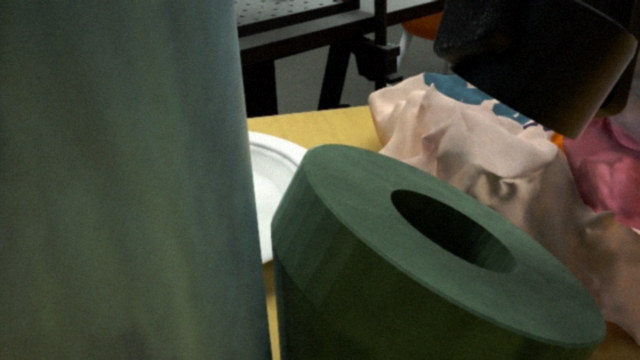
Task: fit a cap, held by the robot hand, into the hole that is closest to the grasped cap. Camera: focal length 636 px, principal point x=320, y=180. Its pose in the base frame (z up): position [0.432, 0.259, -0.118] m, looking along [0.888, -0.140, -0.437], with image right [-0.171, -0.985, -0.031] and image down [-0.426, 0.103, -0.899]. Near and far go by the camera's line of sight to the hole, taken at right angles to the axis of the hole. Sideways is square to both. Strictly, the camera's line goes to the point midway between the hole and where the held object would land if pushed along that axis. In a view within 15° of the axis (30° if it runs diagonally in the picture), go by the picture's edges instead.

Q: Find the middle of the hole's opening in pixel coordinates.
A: x=453, y=228

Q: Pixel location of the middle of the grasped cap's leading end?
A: x=511, y=103

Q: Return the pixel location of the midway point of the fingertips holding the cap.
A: x=524, y=90

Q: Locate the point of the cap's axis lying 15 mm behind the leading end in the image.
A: x=545, y=52

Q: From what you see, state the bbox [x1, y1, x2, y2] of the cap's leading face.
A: [449, 67, 576, 141]

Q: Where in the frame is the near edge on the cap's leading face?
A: x=508, y=107

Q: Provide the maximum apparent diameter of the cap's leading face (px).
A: 146 px

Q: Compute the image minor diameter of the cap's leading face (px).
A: 11 px

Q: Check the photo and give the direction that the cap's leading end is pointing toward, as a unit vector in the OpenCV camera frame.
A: [-0.47, 0.83, 0.31]

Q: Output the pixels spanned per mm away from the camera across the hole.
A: 1.0

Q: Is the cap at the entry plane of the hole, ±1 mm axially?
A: no

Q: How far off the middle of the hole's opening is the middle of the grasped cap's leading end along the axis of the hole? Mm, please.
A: 35.6 mm

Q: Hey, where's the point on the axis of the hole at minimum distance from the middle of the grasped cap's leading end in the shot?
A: x=526, y=113

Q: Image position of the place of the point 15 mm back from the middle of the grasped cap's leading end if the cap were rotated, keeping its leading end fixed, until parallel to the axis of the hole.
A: x=544, y=51

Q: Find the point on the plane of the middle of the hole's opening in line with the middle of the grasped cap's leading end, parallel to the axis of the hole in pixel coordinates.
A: x=442, y=215

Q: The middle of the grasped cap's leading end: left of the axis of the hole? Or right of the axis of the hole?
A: left

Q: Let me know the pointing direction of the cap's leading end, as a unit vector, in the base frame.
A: [0.01, 0.50, -0.87]

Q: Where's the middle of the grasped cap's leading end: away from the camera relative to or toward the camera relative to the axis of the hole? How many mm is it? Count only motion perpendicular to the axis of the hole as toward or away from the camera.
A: away, 5.1 mm

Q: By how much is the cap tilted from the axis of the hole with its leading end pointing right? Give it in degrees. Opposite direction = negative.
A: -1

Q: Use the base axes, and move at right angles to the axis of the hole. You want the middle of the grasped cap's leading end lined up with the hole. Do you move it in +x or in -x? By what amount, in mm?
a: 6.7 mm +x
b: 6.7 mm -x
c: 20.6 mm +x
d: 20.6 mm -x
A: b

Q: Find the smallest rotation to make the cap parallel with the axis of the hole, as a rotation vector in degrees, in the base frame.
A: [-1, 0, 0]

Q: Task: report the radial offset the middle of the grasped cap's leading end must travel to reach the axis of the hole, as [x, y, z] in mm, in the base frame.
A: [-6.7, -0.8, -0.4]
